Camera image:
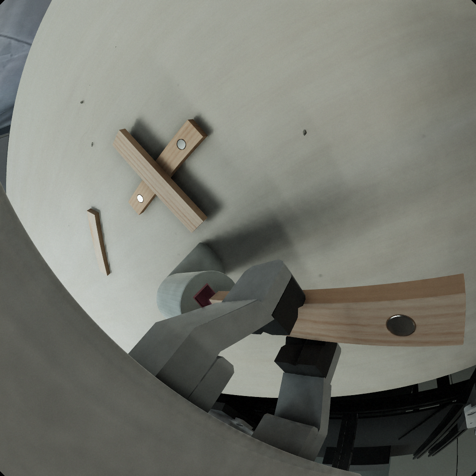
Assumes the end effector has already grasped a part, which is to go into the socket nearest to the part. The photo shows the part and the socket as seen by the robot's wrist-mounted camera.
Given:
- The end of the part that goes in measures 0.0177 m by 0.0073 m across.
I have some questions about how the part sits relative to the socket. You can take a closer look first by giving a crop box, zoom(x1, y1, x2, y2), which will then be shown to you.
zoom(160, 260, 260, 360)
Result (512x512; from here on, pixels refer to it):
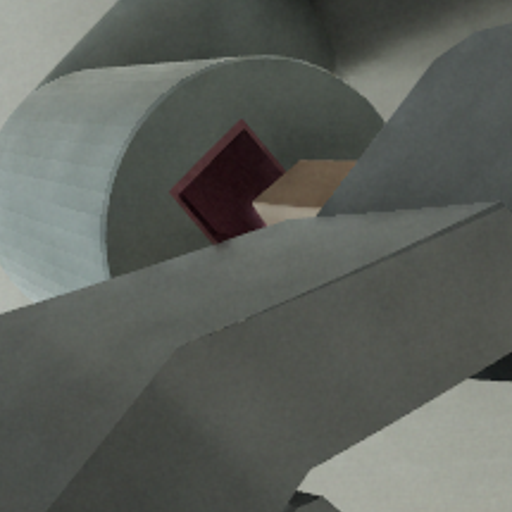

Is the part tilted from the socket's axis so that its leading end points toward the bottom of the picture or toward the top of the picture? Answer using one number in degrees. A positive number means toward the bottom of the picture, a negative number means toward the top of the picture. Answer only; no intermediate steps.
2

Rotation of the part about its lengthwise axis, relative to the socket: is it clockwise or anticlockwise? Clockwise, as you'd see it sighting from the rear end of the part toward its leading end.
Clockwise

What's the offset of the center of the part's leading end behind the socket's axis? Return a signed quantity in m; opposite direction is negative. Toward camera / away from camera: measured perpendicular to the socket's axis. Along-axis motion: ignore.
0.002

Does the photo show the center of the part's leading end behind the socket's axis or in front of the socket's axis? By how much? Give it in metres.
0.002 m behind

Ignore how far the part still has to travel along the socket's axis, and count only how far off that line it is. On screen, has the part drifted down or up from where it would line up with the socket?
Down

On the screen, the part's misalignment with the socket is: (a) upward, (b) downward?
(b) downward
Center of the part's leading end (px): (319,247)
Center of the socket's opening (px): (271,231)
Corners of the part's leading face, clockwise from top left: (249,202), (299,159), (385,288), (340,332)
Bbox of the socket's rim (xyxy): [176, 127, 358, 331]
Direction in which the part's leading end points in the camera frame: [-0.58, 0.19, 0.79]
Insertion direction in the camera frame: [-0.55, 0.16, 0.82]
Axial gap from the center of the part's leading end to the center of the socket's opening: 0.008 m
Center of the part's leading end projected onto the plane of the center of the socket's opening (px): (284,240)
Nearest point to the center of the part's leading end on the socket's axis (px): (306,238)
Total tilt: 2°
